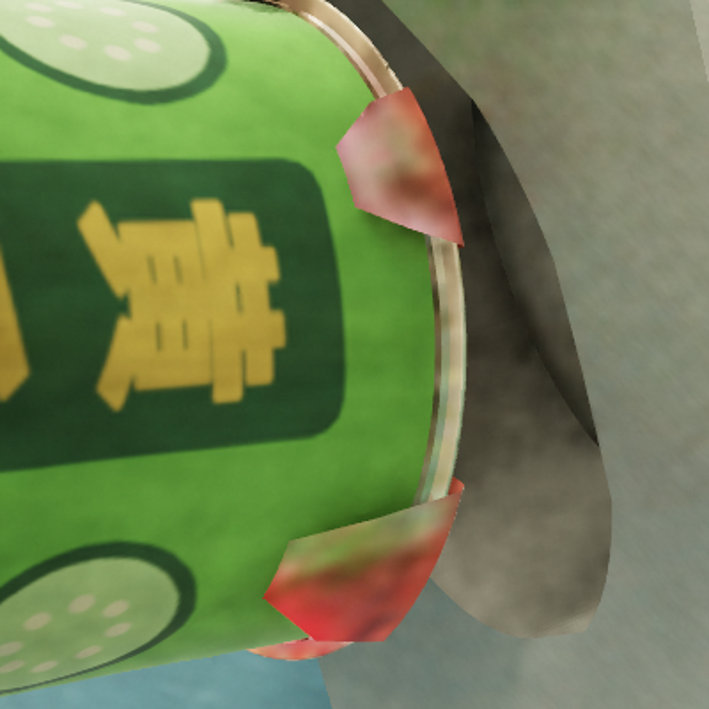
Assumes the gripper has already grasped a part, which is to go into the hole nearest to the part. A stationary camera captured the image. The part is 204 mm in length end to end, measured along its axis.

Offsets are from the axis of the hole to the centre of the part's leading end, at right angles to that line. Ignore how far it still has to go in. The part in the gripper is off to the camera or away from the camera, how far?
Away from the camera, 6 mm.
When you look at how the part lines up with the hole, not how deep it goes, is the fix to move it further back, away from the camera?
No
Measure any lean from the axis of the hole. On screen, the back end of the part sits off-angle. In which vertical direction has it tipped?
Up
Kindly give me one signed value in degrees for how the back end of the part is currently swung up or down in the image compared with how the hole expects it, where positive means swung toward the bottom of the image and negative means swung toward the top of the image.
-13°
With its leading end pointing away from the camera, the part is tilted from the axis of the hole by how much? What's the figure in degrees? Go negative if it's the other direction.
16
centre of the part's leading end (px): [266, 325]
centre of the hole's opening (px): [415, 323]
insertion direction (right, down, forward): [0.84, -0.33, 0.43]
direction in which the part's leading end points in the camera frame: [0.75, -0.07, 0.66]
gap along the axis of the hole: 13 mm
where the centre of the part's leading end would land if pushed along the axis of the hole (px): [378, 285]
